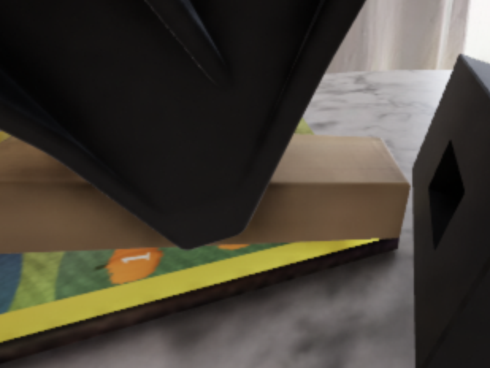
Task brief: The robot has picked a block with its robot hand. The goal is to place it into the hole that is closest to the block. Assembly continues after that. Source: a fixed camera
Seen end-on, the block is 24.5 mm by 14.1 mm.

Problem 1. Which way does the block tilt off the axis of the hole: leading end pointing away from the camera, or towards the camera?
Away
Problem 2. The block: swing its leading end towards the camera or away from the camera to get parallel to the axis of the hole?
Towards
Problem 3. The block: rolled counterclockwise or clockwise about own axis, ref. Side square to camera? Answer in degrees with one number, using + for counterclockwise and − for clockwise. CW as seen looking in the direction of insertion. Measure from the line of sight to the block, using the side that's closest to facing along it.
-31
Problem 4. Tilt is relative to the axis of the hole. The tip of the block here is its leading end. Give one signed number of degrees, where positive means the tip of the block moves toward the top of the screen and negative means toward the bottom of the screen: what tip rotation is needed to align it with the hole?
-16
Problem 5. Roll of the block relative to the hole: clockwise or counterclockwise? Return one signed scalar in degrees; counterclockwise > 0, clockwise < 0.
2
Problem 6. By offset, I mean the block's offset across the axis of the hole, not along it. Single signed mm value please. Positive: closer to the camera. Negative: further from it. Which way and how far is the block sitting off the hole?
-5.6
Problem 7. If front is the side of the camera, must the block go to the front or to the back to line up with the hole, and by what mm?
To the front, 5.6 mm.
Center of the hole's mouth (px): [443, 189]
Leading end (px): [390, 183]
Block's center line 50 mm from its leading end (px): [156, 182]
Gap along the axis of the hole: 11.1 mm
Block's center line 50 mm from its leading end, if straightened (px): [187, 119]
